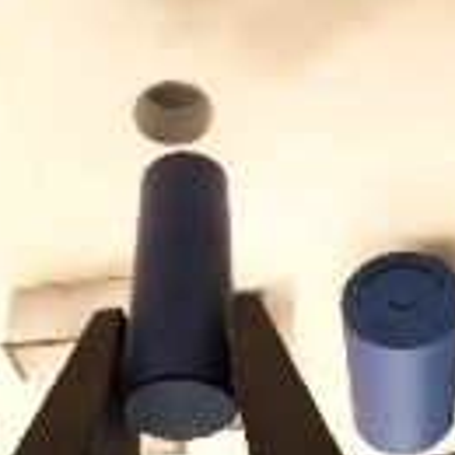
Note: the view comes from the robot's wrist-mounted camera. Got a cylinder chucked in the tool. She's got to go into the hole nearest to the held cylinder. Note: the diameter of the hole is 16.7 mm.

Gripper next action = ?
Shift the cylinder 2.4 mm to the left and 3.5 mm further from the camera. Then guide it straight in.
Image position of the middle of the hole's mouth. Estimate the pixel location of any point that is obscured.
[173, 114]
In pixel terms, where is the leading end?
[184, 184]
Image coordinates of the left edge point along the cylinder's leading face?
[140, 183]
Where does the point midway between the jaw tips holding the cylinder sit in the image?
[176, 321]
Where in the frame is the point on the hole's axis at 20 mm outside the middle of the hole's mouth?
[171, 176]
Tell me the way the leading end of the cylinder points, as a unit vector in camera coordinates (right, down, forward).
[0.03, -0.55, 0.83]
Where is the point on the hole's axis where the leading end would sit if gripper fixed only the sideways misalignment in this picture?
[171, 198]
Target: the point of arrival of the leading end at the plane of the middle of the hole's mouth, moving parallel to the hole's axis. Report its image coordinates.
[185, 100]
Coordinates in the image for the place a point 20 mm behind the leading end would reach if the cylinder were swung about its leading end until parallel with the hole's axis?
[184, 266]
